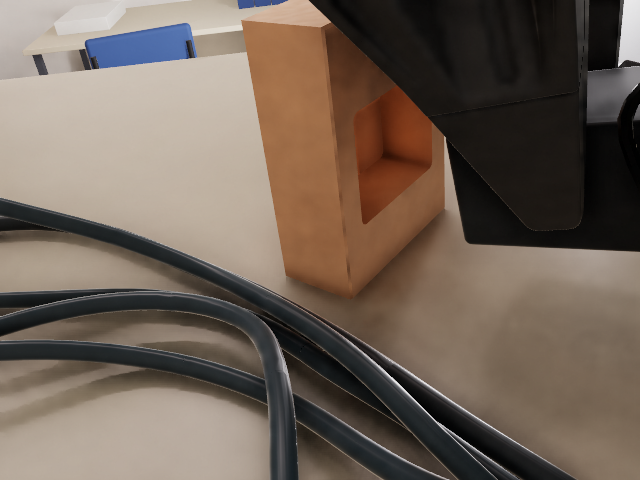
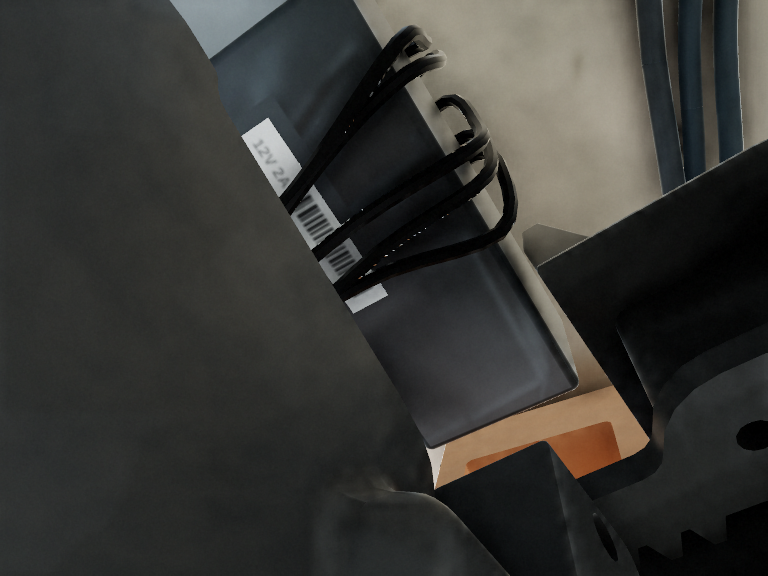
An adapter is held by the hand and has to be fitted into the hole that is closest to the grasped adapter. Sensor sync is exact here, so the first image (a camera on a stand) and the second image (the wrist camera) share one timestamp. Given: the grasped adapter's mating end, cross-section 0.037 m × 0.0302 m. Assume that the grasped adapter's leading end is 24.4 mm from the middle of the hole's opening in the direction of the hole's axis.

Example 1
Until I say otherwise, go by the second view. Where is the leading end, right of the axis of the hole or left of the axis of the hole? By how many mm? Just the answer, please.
Right, 0.3 mm
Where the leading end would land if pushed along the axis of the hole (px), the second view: (537, 474)
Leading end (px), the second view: (499, 385)
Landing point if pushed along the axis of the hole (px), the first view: (396, 144)

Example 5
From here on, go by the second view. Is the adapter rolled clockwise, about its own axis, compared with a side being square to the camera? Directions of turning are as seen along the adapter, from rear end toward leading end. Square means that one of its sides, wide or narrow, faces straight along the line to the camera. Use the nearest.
Yes
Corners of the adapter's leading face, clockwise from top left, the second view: (434, 381), (563, 321), (583, 389), (428, 455)
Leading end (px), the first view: (478, 160)
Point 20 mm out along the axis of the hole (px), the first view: (463, 156)
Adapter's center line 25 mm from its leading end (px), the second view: (445, 301)
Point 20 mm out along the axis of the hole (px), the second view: (505, 401)

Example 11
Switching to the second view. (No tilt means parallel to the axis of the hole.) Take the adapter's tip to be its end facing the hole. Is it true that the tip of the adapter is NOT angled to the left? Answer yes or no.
yes

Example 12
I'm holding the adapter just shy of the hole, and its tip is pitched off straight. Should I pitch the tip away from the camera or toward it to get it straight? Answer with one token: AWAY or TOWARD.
TOWARD

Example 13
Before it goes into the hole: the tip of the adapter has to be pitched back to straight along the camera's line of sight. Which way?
Toward the lens
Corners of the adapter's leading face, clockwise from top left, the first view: (492, 79), (507, 179), (463, 246), (441, 135)
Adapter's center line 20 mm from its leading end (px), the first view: (558, 157)
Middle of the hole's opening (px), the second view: (536, 474)
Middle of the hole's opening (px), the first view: (397, 143)
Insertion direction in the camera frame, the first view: [-0.80, -0.25, 0.55]
